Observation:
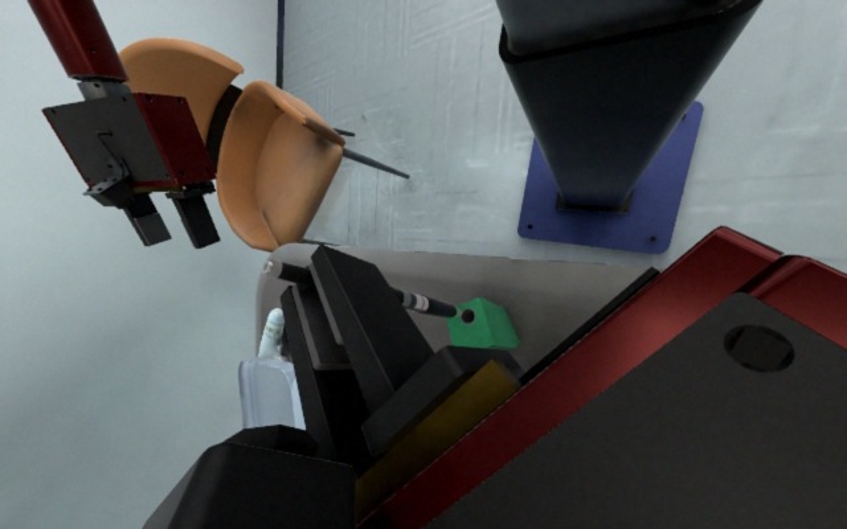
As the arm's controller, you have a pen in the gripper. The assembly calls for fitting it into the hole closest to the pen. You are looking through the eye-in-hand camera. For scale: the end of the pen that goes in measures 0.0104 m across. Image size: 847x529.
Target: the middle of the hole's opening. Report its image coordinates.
(467, 316)
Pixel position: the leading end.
(460, 313)
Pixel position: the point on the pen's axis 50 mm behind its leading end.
(424, 304)
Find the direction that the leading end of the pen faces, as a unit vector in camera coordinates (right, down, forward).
[0.56, 0.25, 0.79]
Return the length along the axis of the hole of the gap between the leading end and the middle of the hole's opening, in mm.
19.3 mm
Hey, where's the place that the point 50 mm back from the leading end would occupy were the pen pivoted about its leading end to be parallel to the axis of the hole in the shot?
(423, 302)
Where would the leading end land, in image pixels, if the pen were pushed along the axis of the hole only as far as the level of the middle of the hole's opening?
(471, 317)
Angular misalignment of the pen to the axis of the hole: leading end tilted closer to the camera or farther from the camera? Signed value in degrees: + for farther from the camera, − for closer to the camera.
1
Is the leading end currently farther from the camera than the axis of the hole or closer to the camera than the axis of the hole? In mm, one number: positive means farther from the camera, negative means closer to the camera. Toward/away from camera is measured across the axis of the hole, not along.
-3.3
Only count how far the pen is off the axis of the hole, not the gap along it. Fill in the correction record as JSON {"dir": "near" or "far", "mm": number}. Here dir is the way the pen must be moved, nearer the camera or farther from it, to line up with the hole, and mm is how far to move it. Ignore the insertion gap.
{"dir": "far", "mm": 3.3}
